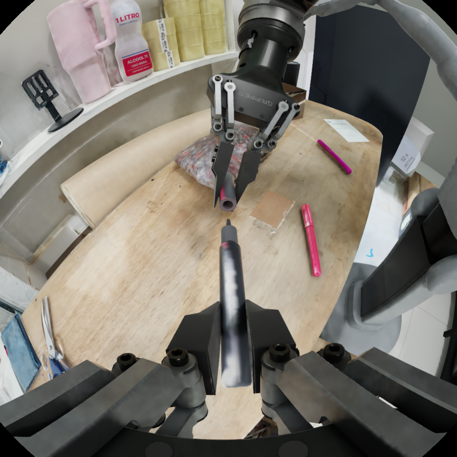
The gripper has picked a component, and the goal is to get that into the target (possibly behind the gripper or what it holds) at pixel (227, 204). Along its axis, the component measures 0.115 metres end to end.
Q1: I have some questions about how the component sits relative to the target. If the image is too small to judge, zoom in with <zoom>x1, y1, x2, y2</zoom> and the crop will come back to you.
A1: <zoom>180, 160, 280, 260</zoom>
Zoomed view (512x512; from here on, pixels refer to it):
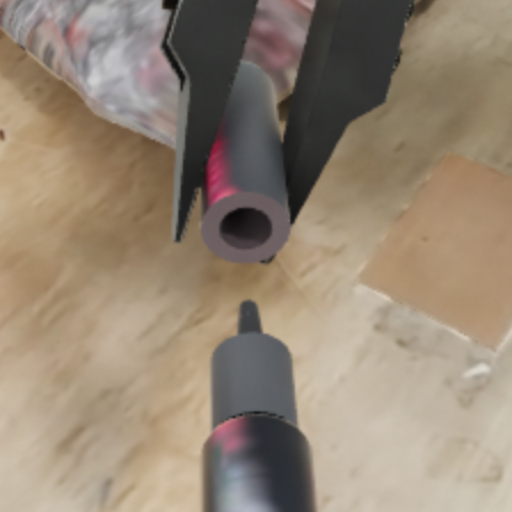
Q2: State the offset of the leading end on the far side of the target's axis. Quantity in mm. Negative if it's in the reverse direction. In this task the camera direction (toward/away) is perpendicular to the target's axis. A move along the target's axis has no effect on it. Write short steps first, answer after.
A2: Leading end at (248, 305), target at (245, 228)
Gap along the axis ≈ 25.1 mm
Pushed straight in, it lands at (242, 207)
Its miss has a component of 21.5 px closer to the camera
Scale that way ≈ 4.75 px/mm
Offset = 21.5 / 4.75 = 4.5 mm
Final answer: -4.5
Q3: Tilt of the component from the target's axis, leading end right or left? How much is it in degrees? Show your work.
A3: Leading end at (248, 305)
30 mm back along its center line: (256, 457)
If it were straight, that would be at (256, 458)
The difference has a component of 0.3 px left
At about 7.74 px/mm, that's 0.3 / 7.74 = 0.0 mm
Its back end leans asin(0.0 / 30) = 0° that way
Final answer: 0°
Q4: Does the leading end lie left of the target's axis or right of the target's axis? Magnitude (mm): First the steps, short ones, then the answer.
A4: Leading end at (248, 305), target at (245, 228)
Gap along the axis ≈ 25.1 mm
Pushed straight in, it lands at (242, 207)
Its miss has a component of 1.8 px left
Scale that way ≈ 5.92 px/mm
Offset = 1.8 / 5.92 = 0.3 mm
Final answer: Left, 0.3 mm
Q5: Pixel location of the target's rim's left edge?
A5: (219, 230)
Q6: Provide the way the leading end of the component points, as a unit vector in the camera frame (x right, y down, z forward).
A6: [-0.03, -0.68, 0.73]
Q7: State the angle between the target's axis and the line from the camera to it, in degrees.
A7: 37°
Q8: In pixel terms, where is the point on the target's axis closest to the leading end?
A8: (251, 328)
